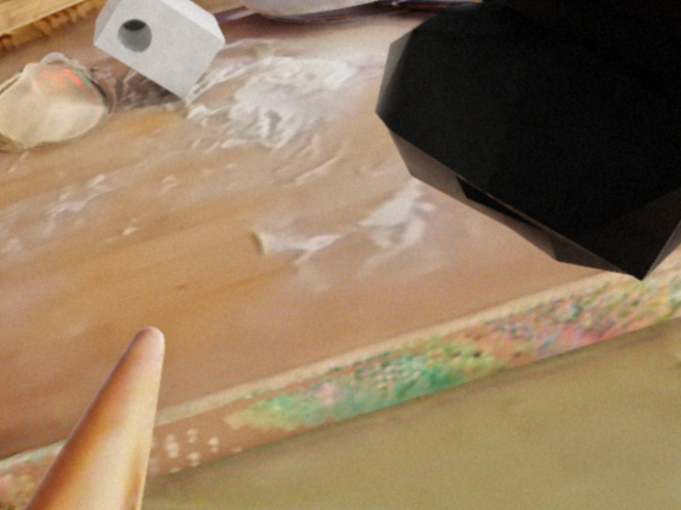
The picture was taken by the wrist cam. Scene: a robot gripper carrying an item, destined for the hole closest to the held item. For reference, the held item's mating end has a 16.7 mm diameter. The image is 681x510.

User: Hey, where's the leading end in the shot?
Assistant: [152, 332]

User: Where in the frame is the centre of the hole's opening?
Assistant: [134, 36]

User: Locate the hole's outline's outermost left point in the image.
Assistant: [117, 37]

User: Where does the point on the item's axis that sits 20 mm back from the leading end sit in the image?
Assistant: [126, 402]

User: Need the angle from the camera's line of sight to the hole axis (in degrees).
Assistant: 16.8

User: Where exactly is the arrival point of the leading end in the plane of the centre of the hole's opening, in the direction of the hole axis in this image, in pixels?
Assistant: [135, 37]

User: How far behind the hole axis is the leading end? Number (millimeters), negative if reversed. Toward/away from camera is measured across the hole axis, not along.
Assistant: 0.3
